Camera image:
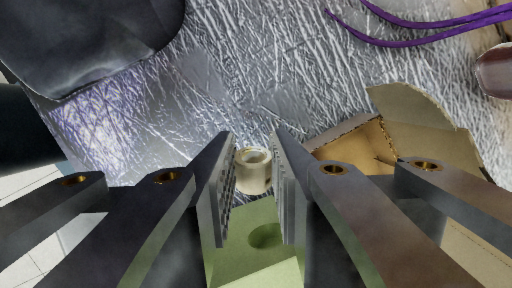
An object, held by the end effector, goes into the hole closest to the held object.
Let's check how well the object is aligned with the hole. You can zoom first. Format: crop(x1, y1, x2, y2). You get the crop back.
crop(200, 128, 360, 288)
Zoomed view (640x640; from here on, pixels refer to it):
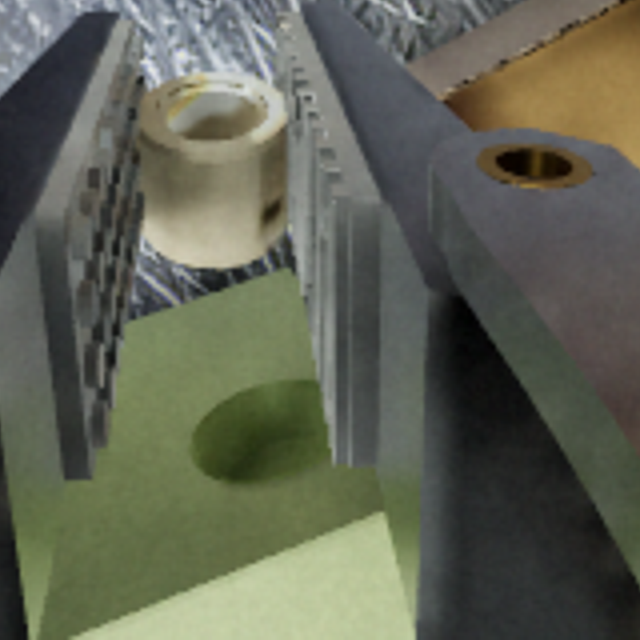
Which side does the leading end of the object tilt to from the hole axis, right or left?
Left
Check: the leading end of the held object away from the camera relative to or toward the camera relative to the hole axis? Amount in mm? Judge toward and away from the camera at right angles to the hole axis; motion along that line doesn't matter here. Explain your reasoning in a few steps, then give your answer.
Leading end at (215, 219), hole at (270, 426)
Gap along the axis ≈ 32.3 mm
Pushed straight in, it lands at (277, 446)
Its miss has a component of 21.2 px toward the camera
Scale that way ≈ 4.33 px/mm
Offset = 21.2 / 4.33 = 4.9 mm
Final answer: Toward, 4.9 mm
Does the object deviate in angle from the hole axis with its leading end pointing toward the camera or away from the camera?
Away
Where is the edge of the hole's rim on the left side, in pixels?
(189, 451)
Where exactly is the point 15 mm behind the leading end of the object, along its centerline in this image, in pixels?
(212, 120)
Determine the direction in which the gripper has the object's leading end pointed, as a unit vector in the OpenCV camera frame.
[0.02, 0.87, 0.49]
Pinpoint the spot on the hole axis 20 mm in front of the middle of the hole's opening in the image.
(234, 293)
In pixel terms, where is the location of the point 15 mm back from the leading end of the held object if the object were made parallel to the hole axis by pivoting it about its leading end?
(184, 107)
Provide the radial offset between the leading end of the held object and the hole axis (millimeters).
4.9 mm
